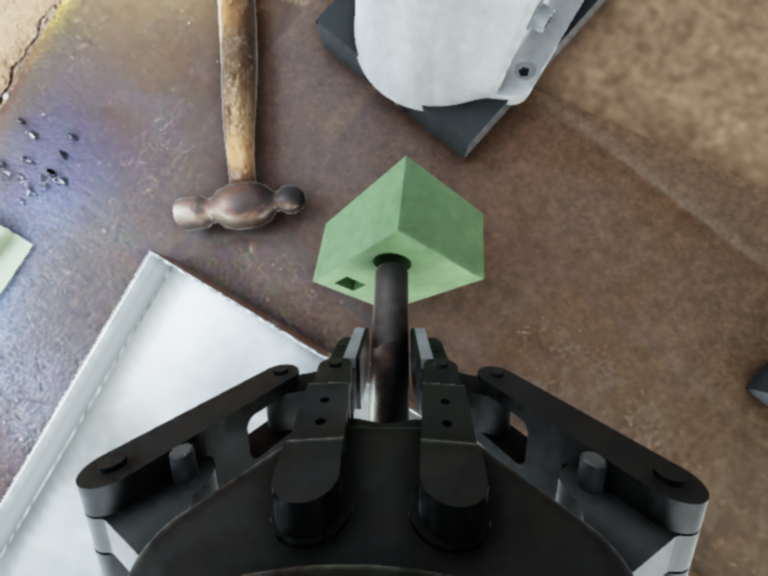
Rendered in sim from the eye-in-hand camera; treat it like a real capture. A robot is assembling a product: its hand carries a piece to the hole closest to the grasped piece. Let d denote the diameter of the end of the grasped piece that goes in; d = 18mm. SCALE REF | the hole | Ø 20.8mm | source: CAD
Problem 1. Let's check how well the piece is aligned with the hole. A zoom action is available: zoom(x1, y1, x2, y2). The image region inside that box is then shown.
zoom(280, 220, 450, 390)
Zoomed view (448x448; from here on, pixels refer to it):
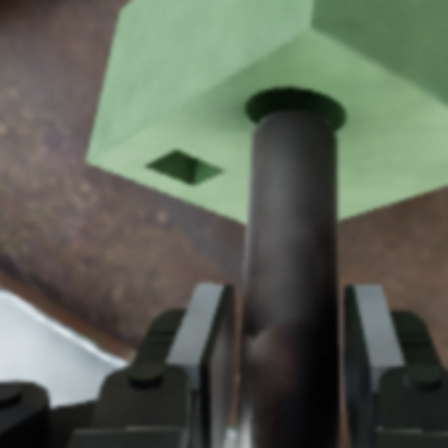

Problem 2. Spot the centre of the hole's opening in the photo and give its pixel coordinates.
(295, 113)

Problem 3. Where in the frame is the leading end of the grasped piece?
(294, 127)

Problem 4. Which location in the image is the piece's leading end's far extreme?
(292, 144)

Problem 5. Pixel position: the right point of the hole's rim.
(347, 119)

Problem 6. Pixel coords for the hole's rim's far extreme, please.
(292, 137)

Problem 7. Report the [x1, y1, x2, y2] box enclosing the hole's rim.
[244, 87, 346, 137]

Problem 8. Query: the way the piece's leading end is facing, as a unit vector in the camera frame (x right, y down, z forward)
[0.03, -0.92, 0.40]

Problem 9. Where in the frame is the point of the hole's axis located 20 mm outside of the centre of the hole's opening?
(285, 204)

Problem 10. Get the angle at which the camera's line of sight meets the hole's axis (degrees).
61

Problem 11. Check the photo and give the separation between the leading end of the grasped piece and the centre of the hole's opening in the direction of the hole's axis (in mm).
0.9

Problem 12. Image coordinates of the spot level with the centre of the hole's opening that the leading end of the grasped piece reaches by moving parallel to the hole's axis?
(295, 123)

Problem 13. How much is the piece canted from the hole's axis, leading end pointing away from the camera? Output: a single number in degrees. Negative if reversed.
-1

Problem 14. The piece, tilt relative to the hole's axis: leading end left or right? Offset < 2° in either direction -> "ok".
left

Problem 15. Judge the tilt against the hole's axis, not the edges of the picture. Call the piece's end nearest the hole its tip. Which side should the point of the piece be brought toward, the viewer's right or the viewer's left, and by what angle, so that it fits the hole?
The viewer's right, 5°

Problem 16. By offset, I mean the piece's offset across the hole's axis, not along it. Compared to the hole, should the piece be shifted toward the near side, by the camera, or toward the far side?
Toward the near side, 4.2 mm.

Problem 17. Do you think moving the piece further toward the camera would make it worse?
No
